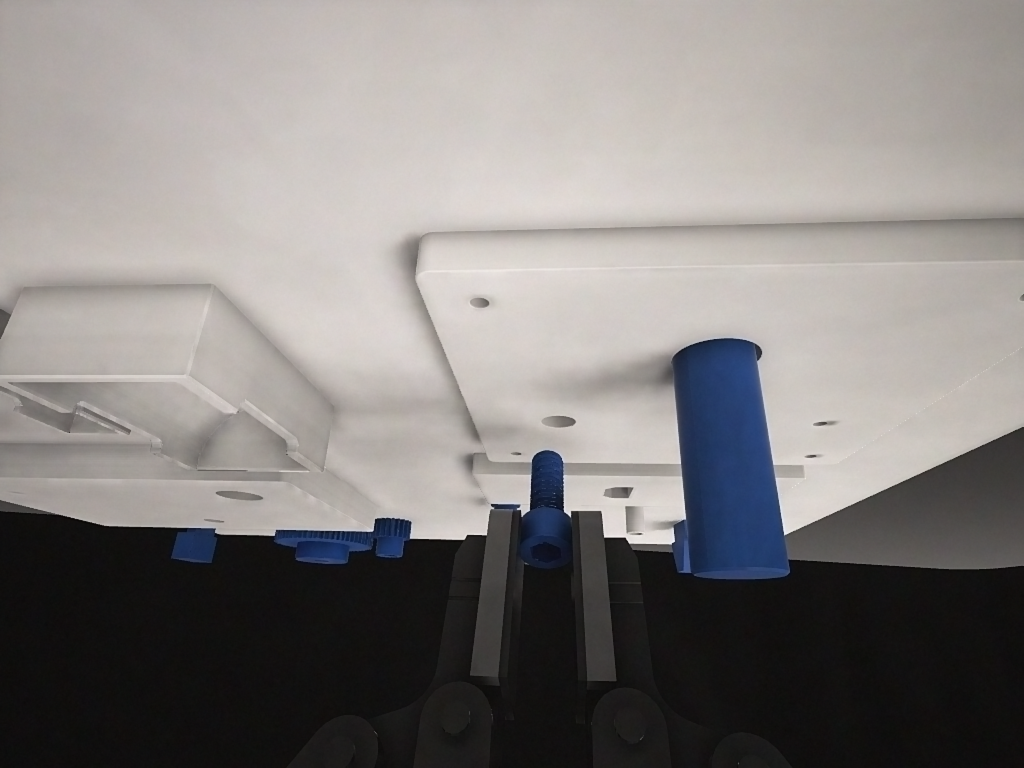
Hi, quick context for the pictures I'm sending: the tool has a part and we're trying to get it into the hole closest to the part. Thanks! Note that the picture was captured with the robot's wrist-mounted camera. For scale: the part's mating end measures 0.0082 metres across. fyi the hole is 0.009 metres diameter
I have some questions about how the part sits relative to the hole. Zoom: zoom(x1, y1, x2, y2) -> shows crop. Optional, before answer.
zoom(430, 390, 640, 600)
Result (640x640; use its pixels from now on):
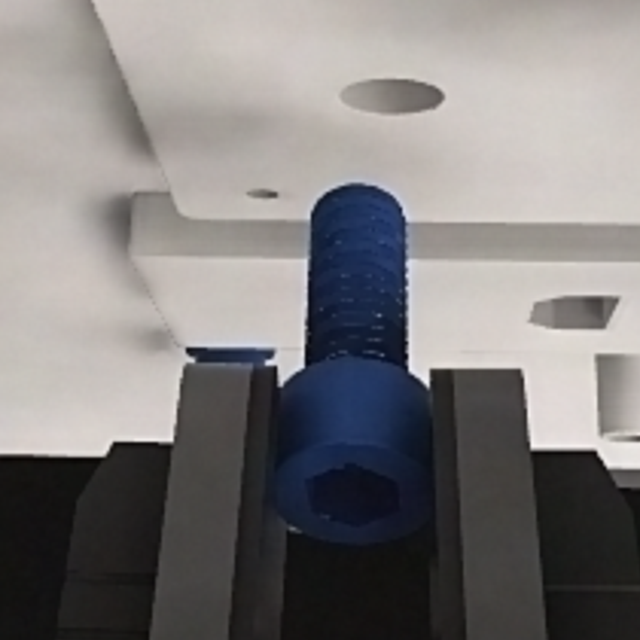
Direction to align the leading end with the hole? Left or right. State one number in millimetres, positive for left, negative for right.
-2.8
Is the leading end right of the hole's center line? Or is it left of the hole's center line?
left
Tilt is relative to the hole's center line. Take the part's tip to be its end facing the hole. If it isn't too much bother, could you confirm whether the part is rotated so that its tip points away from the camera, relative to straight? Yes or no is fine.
Yes
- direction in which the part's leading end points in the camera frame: [0.06, -0.63, 0.78]
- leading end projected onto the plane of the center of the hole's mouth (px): (359, 104)
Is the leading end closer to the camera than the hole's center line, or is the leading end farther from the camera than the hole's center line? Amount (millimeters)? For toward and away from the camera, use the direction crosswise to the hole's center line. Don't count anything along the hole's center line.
farther, 1.7 mm
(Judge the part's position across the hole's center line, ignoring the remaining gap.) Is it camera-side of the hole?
No.
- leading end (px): (358, 217)
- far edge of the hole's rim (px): (390, 115)
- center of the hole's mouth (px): (391, 98)
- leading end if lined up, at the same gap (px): (391, 212)
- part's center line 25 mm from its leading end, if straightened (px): (356, 516)
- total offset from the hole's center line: 3.3 mm
